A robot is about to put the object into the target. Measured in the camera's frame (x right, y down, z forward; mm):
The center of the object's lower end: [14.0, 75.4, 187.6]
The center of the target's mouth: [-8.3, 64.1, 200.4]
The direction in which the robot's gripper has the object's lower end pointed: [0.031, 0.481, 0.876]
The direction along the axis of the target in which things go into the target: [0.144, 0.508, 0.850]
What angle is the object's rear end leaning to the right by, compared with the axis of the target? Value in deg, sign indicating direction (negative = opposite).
6

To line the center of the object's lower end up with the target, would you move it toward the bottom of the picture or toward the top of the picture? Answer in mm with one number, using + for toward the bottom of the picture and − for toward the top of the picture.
-16.3

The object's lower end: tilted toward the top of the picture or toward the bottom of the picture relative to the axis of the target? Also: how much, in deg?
2° up

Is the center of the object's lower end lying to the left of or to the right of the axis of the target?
Right
